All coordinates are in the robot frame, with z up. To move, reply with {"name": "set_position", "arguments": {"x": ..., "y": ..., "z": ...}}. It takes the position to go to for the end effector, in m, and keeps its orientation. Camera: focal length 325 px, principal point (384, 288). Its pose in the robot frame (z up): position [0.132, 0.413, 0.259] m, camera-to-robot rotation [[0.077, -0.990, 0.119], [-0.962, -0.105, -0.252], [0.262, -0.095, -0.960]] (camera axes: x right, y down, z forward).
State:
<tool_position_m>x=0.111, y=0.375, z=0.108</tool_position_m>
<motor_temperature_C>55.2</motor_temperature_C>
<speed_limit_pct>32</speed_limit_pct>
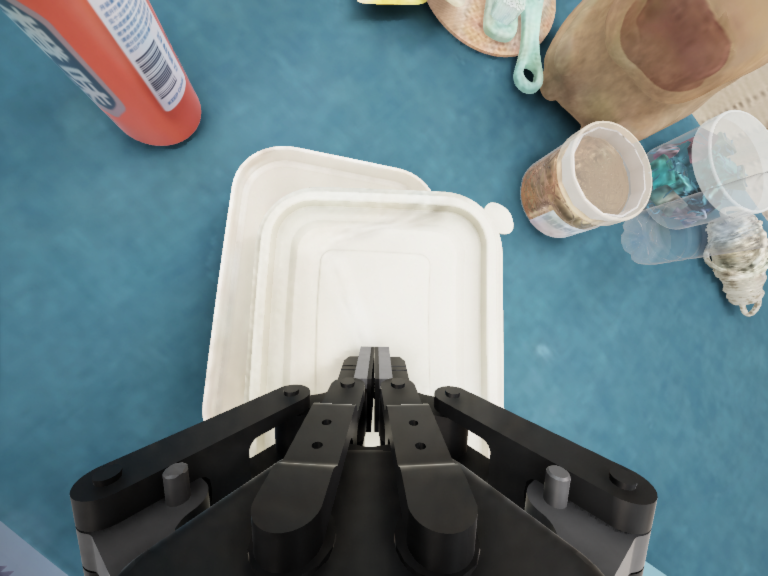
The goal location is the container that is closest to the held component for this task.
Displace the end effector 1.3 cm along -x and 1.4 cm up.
{"name": "set_position", "arguments": {"x": 0.098, "y": 0.375, "z": 0.122}}

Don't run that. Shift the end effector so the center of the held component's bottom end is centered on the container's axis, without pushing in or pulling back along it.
{"name": "set_position", "arguments": {"x": 0.143, "y": 0.397, "z": 0.108}}
